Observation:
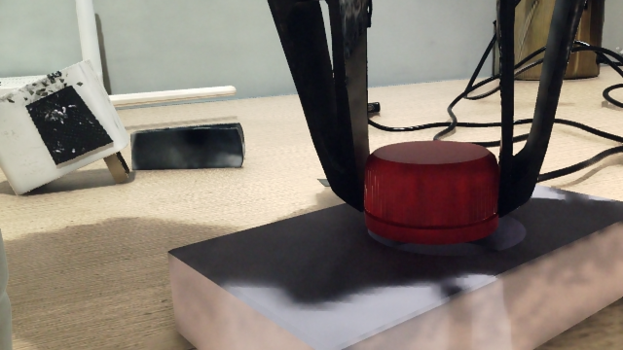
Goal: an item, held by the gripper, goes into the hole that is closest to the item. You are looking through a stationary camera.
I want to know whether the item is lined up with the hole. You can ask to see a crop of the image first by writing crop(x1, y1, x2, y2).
crop(270, 40, 570, 340)
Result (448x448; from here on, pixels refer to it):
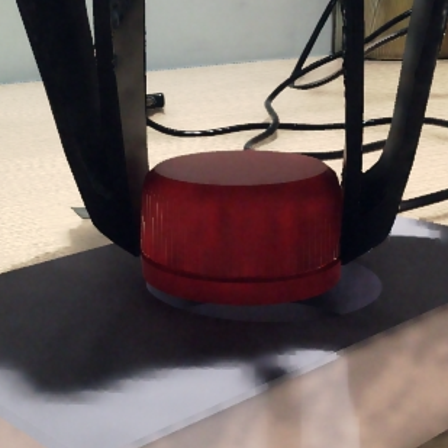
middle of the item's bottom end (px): [239, 270]
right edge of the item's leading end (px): [340, 272]
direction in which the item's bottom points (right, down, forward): [0.05, 0.97, 0.24]
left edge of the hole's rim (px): [145, 276]
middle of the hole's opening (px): [260, 279]
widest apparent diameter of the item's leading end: 198 px
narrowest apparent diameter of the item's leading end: 63 px
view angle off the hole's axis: 71°
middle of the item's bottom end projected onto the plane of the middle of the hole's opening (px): [239, 279]
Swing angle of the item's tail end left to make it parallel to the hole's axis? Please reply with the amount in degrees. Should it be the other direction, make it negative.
0
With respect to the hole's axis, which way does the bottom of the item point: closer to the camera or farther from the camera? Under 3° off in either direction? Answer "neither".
neither
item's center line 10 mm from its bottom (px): [239, 209]
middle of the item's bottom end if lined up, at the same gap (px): [260, 270]
